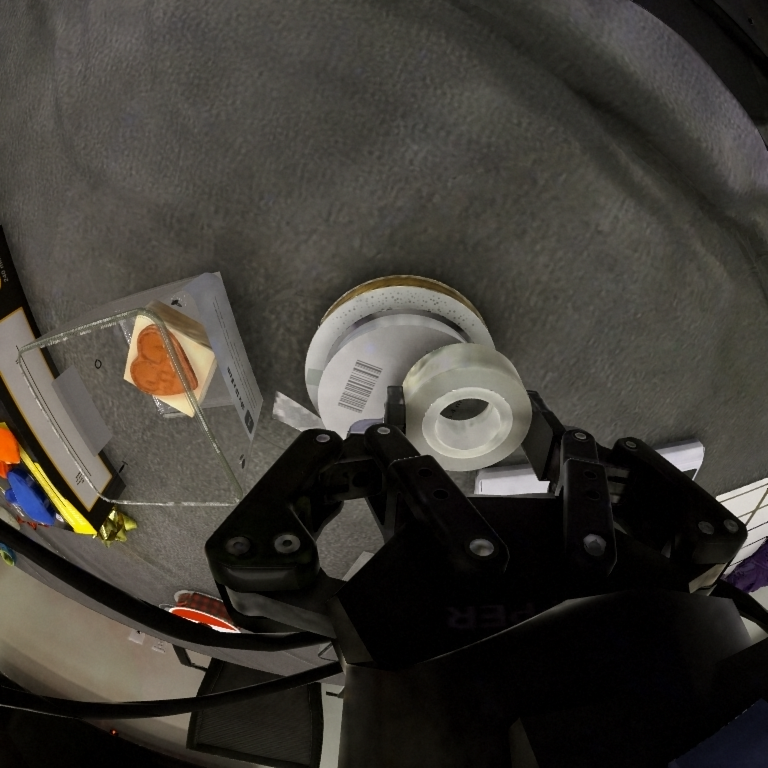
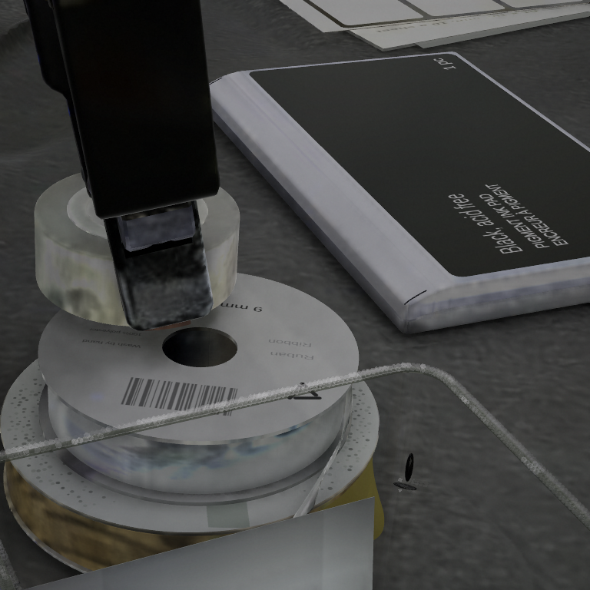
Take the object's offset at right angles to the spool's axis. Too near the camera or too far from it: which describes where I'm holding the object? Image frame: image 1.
Too near the camera.
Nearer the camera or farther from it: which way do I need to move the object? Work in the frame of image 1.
Farther from it.
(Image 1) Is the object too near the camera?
Yes
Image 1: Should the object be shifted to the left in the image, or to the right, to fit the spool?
It should be shifted to the left.
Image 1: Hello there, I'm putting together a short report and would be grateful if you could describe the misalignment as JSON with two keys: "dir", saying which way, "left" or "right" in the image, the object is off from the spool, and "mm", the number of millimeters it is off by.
{"dir": "right", "mm": 24.9}
